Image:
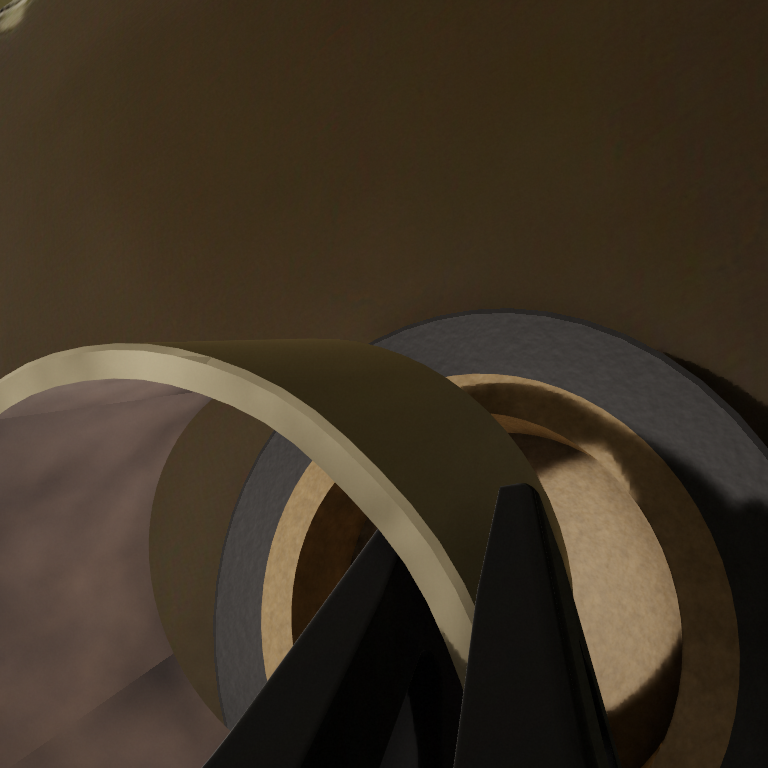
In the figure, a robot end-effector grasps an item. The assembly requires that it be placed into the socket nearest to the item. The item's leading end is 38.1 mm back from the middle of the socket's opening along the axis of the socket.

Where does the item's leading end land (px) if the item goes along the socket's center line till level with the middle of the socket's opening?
(418, 577)
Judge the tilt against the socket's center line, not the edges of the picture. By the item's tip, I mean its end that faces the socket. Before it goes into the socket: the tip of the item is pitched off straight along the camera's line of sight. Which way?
Away from the lens
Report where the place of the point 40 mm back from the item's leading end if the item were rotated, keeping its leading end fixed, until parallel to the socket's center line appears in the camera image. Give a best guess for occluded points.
(148, 581)
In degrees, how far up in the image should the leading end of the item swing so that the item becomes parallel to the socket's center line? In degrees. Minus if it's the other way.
-19.7
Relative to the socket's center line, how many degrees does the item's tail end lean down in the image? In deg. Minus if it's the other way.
+19.7
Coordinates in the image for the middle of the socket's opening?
(458, 612)
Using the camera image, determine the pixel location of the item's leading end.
(325, 579)
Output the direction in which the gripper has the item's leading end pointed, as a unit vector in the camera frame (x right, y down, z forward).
[0.36, -0.08, 0.93]
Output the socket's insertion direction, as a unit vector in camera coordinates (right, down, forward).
[0.47, 0.24, 0.85]
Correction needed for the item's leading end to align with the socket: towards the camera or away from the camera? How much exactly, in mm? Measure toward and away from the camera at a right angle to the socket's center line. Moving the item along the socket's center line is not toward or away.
towards, 9 mm
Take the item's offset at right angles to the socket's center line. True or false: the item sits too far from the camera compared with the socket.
True
